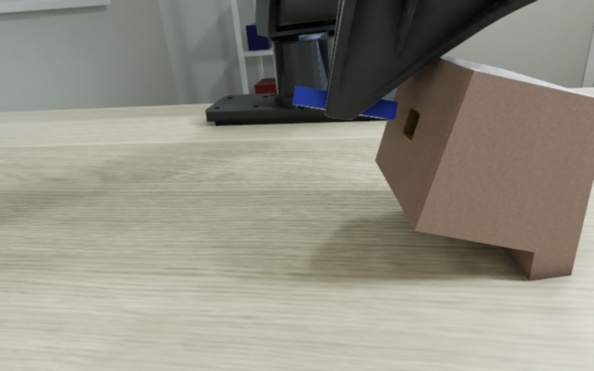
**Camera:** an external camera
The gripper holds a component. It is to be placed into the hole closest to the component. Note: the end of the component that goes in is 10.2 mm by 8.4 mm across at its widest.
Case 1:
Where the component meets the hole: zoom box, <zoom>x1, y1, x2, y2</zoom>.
<zoom>340, 50, 440, 150</zoom>
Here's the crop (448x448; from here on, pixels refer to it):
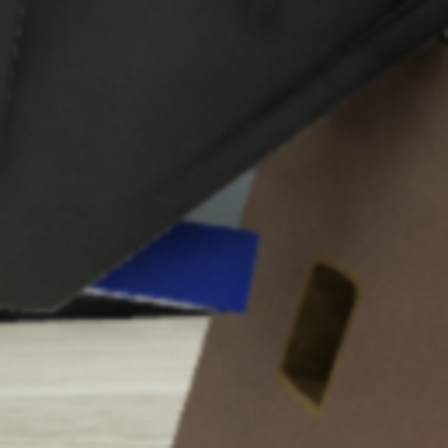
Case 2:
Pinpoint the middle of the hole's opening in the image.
[318, 331]
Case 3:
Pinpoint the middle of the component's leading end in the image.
[243, 274]
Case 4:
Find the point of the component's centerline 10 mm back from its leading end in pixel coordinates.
[143, 258]
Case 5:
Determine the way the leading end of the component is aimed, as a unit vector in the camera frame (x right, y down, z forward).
[0.99, 0.15, 0.01]
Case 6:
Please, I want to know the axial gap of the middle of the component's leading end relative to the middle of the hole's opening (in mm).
6.9 mm
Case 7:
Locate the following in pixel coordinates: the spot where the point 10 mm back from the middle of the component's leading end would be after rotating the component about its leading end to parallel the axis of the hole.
[145, 253]
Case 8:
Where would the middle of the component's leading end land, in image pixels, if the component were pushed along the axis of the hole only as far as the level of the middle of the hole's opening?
[310, 288]
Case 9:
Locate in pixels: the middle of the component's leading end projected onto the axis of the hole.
[249, 317]
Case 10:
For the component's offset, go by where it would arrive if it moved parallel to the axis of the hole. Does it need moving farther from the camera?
No.
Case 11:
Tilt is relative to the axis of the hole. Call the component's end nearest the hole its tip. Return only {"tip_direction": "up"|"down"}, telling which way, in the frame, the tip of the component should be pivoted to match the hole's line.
{"tip_direction": "down"}
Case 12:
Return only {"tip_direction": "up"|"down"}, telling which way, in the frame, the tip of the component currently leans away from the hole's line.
{"tip_direction": "up"}
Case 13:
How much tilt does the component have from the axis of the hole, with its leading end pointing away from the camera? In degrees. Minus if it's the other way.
-5
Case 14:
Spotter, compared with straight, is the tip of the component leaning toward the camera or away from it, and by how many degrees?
Toward the camera, 5°
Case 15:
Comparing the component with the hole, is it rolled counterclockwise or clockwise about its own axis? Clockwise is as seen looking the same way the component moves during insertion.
Counterclockwise
